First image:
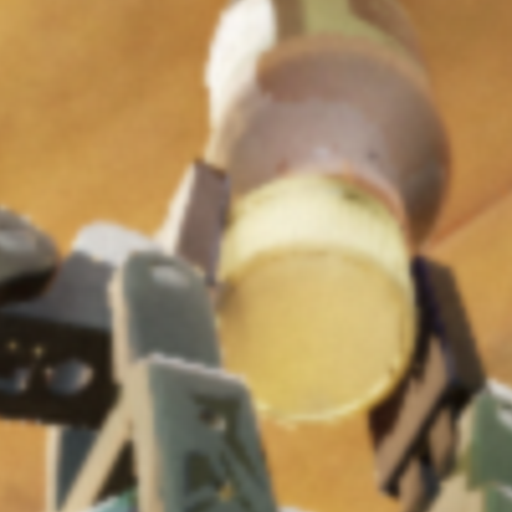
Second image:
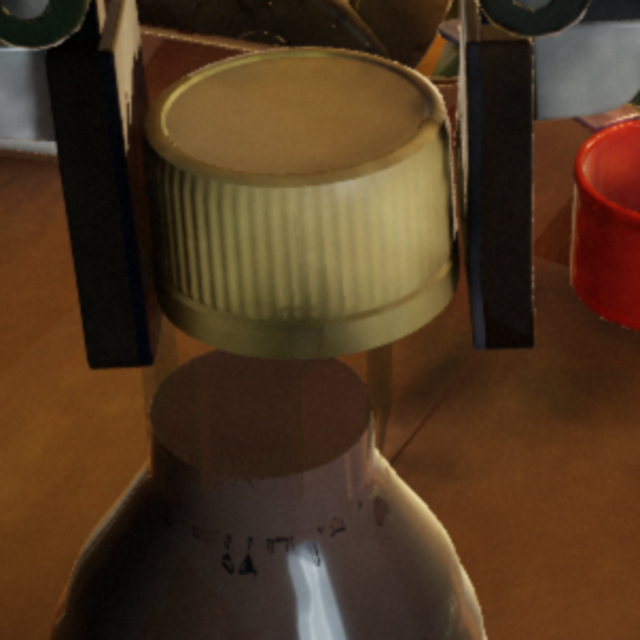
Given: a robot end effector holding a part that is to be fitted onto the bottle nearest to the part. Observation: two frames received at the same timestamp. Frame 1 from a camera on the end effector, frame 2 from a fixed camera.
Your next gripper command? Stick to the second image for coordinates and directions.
Tilt the part's rear end 3 degrees right and 4 degrees towards the camera, pivoting on its leading end. Move the part 4.6 mm left and 1.7 mm towards the camera. Then guide it straight on.
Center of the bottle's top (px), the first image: (336, 265)
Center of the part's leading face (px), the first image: (307, 269)
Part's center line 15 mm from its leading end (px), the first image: (309, 316)
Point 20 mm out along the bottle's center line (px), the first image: (341, 318)
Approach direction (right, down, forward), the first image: [0.00, -0.24, 0.97]
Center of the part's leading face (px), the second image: (308, 276)
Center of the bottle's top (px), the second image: (266, 304)
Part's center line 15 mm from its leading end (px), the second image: (299, 155)
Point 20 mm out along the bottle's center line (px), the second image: (262, 148)
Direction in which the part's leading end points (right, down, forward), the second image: [-0.01, 0.85, 0.53]
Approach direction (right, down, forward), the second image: [-0.06, 0.81, 0.58]
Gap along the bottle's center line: 2.4 mm
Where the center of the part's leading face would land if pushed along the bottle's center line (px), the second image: (308, 294)
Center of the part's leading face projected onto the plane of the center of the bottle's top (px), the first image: (307, 263)
